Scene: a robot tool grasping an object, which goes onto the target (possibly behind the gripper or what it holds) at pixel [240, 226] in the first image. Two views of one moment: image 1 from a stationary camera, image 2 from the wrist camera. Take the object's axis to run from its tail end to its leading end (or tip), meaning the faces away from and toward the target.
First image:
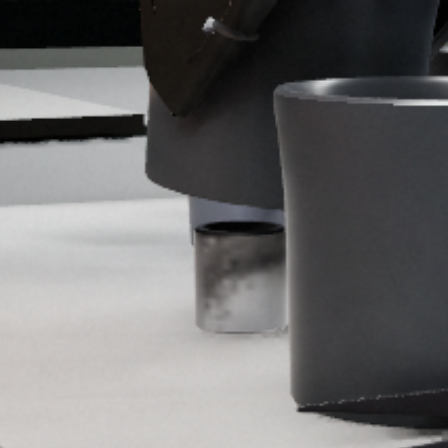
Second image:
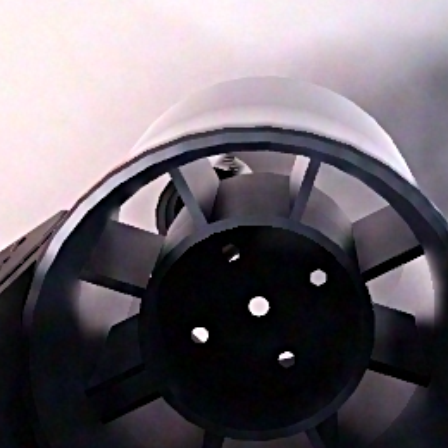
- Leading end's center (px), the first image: (279, 184)
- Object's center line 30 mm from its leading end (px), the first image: (293, 31)
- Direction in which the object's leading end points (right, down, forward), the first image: [-0.11, 0.96, 0.24]
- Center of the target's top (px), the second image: (205, 216)
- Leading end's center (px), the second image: (265, 227)
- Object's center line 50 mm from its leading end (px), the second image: (254, 359)
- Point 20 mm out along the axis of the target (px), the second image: (192, 241)
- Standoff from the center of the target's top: 7.1 mm
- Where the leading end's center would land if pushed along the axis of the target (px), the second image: (267, 219)
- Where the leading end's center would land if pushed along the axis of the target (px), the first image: (279, 220)
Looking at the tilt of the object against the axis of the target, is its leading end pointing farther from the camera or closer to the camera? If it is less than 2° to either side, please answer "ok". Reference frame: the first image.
Farther
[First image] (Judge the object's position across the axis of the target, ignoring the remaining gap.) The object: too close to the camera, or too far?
Too far
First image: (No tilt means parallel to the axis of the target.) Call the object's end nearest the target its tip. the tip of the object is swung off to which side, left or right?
left
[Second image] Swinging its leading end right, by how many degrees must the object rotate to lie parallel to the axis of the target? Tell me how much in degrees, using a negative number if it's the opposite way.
1
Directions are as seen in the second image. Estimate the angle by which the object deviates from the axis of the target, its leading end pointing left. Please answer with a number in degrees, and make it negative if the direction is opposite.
1
